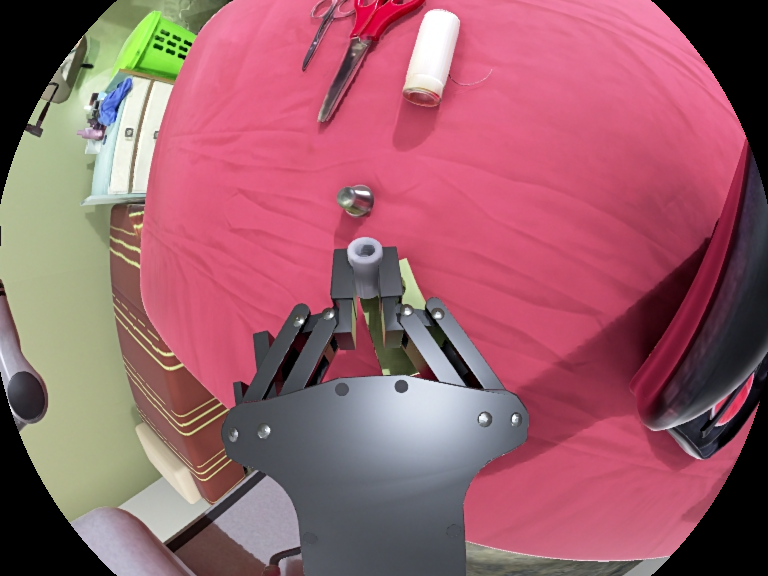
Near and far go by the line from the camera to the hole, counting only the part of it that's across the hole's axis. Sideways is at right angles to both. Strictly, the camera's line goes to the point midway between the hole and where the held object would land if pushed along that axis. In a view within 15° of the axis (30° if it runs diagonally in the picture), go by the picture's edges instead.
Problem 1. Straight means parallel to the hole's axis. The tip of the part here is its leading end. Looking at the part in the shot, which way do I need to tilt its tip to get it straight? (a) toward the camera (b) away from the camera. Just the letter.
b

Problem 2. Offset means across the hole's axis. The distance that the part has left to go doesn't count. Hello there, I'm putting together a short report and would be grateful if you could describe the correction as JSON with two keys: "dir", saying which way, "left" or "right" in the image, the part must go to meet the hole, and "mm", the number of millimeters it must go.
{"dir": "right", "mm": 8.7}

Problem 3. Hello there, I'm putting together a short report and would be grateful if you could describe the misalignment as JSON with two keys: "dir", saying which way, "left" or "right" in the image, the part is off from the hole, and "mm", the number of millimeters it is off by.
{"dir": "left", "mm": 8.7}

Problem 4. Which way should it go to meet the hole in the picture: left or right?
Right

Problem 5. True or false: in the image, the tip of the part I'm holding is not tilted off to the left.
False
